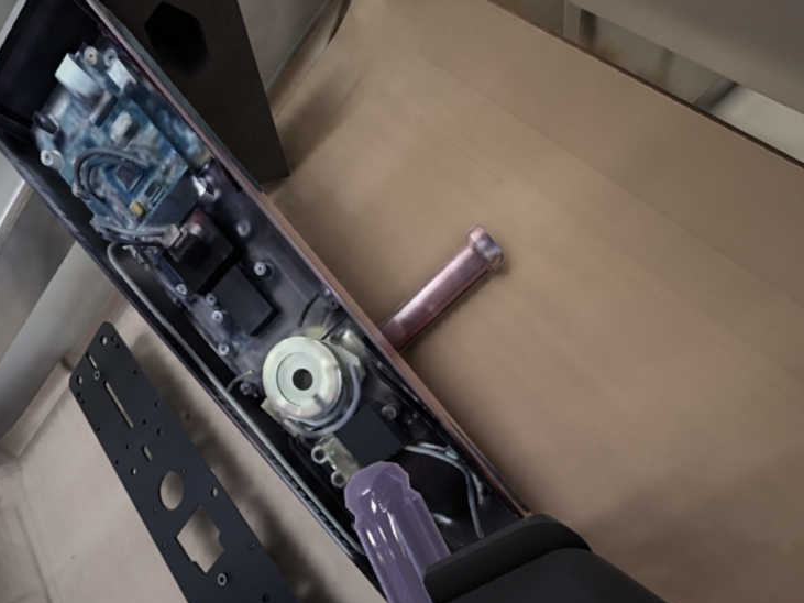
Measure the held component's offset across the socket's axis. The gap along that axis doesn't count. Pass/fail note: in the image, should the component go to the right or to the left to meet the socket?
To the right
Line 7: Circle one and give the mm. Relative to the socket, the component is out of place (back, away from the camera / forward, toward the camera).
Forward, toward the camera, 7 mm
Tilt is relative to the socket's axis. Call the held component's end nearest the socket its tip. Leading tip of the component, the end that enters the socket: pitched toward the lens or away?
Toward the lens
